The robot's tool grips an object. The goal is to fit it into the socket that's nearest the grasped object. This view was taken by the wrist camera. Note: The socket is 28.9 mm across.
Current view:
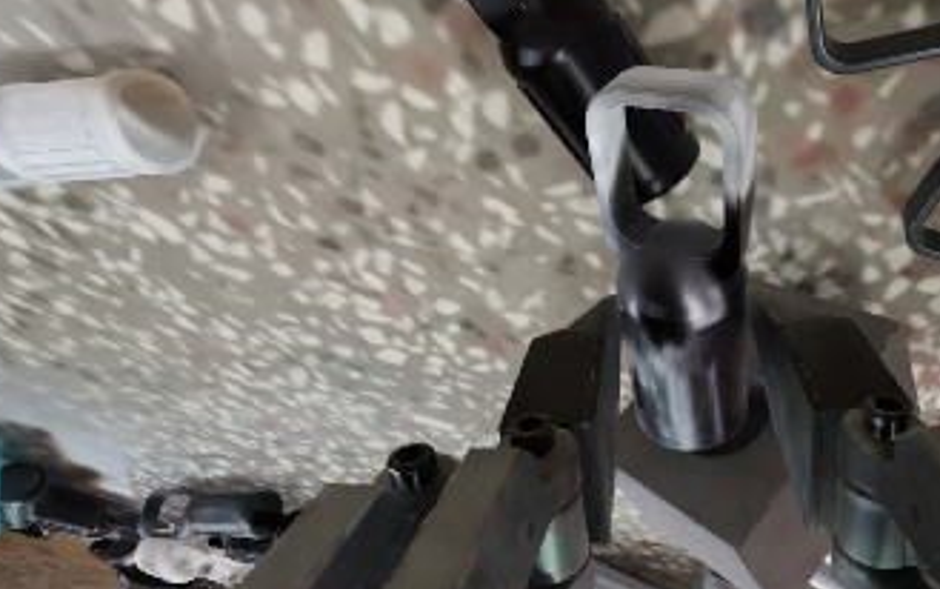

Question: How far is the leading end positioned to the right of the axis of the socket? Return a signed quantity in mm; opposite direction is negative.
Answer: -6
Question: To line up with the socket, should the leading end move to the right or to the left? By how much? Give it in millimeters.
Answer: 6 mm right
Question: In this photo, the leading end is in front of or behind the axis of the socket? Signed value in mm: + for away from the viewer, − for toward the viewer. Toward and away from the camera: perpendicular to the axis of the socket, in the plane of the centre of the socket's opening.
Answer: -6
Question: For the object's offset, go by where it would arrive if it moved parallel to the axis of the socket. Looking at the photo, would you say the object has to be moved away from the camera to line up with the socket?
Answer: Yes
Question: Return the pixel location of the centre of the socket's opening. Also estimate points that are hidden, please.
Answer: (719,409)
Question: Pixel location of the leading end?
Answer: (690,405)
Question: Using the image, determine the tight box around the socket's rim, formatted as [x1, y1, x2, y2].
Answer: [671, 367, 772, 456]
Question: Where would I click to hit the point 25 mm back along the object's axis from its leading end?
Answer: (686,332)
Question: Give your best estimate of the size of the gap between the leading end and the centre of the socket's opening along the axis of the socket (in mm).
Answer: 14
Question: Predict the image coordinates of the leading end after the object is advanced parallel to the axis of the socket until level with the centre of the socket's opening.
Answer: (708,435)
